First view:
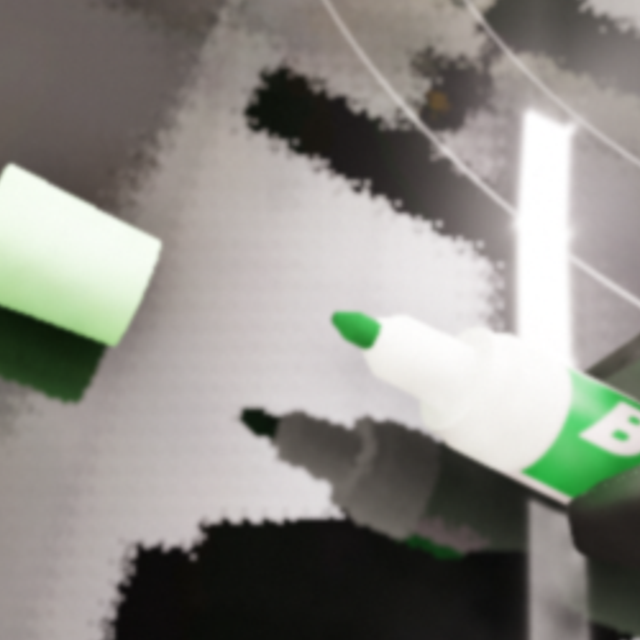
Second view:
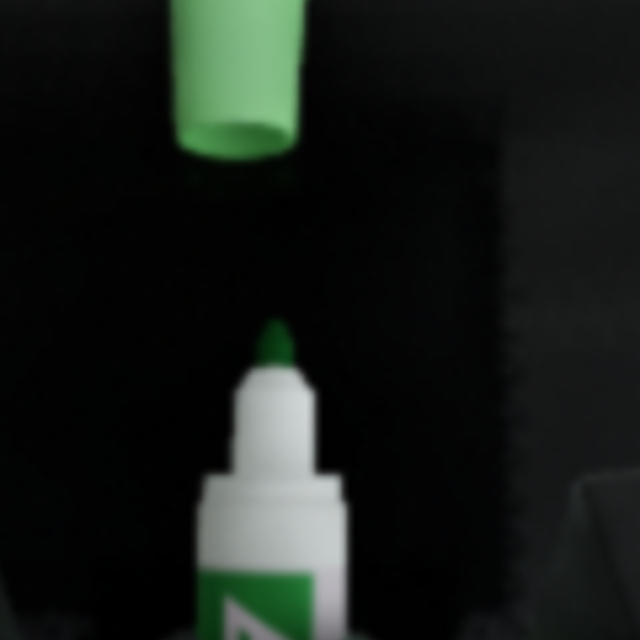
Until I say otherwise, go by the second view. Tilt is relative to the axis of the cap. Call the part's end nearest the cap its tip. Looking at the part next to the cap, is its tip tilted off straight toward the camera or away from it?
Its tip is tilted off toward the camera.

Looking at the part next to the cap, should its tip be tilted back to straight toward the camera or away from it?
Its tip should be tilted back away from the camera.

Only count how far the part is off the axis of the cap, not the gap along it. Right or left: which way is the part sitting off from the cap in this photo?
right

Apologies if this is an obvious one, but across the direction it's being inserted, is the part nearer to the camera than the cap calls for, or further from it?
nearer
